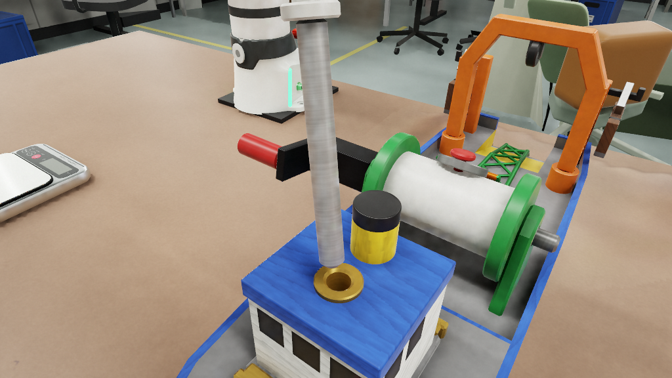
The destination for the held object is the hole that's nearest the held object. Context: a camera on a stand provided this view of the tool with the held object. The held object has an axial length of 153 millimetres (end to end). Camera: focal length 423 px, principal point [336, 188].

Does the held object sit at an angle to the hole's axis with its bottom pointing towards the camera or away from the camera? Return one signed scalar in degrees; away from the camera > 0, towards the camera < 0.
-13

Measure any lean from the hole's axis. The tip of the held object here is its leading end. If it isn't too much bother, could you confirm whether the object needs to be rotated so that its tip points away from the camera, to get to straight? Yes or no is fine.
Yes

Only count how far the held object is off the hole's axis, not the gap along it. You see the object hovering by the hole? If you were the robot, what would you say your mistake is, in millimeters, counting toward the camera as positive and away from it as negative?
+3.5 mm

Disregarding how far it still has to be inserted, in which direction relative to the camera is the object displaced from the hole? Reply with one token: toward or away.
toward

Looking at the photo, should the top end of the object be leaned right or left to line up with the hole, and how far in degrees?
Right, 6°

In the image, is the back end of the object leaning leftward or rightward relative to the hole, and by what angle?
Leftward, 6°

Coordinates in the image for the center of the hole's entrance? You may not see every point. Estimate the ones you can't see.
[338, 279]

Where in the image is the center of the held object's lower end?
[332, 264]

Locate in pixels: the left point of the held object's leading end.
[320, 265]

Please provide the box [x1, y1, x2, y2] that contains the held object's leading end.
[320, 258, 344, 271]

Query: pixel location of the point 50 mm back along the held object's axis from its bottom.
[318, 106]

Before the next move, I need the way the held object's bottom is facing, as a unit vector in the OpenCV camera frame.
[0.07, 0.92, 0.37]

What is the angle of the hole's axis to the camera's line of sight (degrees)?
43 degrees

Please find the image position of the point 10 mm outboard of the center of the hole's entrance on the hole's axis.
[339, 257]

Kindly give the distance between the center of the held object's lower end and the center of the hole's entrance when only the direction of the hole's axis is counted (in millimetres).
10.4 mm

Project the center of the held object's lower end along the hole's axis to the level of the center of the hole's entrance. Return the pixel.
[331, 287]

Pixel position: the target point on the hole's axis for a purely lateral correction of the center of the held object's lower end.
[339, 256]

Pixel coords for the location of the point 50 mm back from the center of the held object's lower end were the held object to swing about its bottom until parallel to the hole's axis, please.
[336, 120]
